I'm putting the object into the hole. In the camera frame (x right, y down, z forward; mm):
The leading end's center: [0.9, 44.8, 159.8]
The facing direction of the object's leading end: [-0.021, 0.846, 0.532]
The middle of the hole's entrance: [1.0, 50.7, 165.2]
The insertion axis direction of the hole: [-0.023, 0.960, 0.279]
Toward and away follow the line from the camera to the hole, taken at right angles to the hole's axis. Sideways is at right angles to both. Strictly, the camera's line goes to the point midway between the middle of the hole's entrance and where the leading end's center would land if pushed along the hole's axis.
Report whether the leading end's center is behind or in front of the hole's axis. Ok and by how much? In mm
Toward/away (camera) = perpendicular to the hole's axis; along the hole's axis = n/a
In front, 3.5 mm
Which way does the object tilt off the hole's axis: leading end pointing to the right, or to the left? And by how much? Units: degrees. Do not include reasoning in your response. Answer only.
0°
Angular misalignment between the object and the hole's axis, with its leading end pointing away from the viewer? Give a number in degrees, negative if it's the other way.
16
